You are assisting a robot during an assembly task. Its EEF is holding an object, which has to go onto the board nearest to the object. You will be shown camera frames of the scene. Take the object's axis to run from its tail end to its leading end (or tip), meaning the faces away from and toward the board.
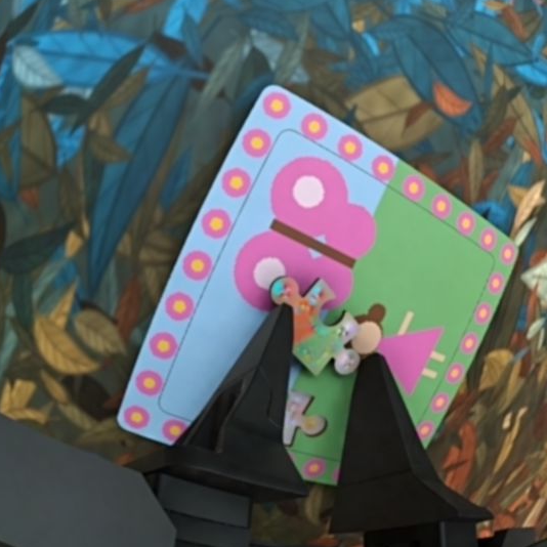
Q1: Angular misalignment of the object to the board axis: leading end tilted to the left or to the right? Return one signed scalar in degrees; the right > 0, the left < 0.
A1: -5
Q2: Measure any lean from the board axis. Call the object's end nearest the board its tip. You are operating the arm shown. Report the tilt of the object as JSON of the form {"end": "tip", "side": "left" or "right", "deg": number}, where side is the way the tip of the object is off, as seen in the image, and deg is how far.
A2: {"end": "tip", "side": "left", "deg": 5}
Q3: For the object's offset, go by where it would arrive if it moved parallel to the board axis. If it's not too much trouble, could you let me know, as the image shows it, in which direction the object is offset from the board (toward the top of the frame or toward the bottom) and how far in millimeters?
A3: Toward the top of the frame, 4.2 mm
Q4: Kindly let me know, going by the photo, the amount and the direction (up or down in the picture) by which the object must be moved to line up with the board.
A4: Down, 4.2 mm
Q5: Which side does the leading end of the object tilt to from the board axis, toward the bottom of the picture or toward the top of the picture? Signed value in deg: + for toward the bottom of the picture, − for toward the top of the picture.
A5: -4
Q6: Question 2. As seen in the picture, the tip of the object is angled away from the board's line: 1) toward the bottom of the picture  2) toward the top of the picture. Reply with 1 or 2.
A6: 2
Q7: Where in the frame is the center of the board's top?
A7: (348, 330)
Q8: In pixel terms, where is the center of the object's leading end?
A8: (316, 327)
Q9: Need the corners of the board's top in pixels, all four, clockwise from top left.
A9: (268, 80), (521, 247), (398, 494), (114, 425)
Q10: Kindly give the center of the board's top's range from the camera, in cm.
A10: 16.4 cm
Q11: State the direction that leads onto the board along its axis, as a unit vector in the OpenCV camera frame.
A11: [-0.32, -0.15, 0.94]
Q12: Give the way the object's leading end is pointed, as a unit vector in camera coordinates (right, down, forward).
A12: [-0.40, -0.21, 0.89]
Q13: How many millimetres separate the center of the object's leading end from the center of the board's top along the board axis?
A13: 4.5 mm
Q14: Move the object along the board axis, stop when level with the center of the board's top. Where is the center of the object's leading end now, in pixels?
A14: (312, 324)
